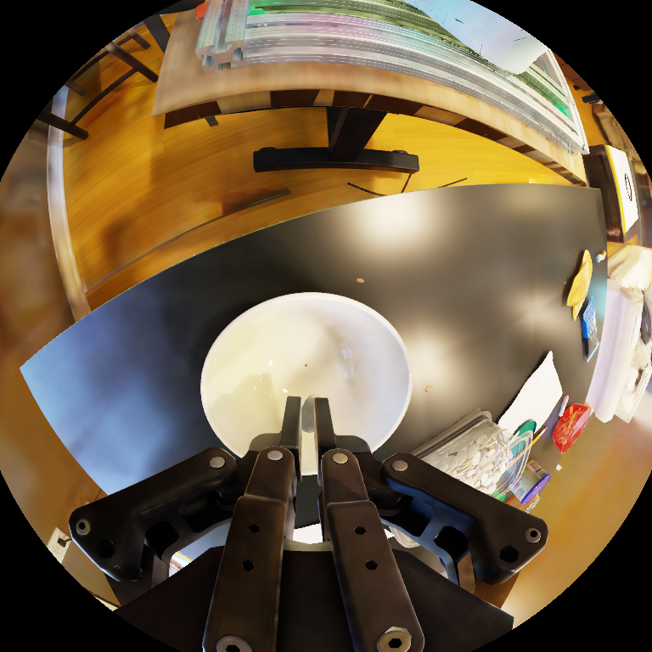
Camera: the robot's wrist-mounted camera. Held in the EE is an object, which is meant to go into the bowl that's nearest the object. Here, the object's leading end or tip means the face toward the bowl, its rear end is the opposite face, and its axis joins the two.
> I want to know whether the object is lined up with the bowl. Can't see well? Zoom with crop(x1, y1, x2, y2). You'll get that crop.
crop(90, 240, 450, 600)
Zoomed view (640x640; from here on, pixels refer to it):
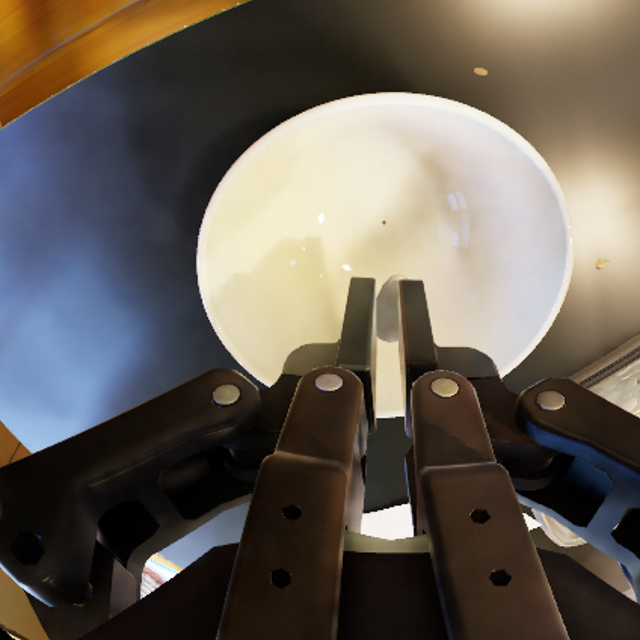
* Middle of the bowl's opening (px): (392, 294)
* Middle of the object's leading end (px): (393, 307)
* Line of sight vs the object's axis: 22°
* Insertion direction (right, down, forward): [-0.16, -0.28, 0.95]
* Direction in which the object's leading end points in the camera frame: [-0.15, -0.01, 0.99]

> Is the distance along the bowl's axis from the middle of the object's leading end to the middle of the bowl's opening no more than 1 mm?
No
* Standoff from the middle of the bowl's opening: 5.7 mm
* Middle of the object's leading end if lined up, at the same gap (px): (395, 305)
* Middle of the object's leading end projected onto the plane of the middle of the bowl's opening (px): (390, 295)

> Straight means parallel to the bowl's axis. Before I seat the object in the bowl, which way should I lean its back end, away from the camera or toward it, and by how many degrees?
Away from the camera, by 16 degrees.
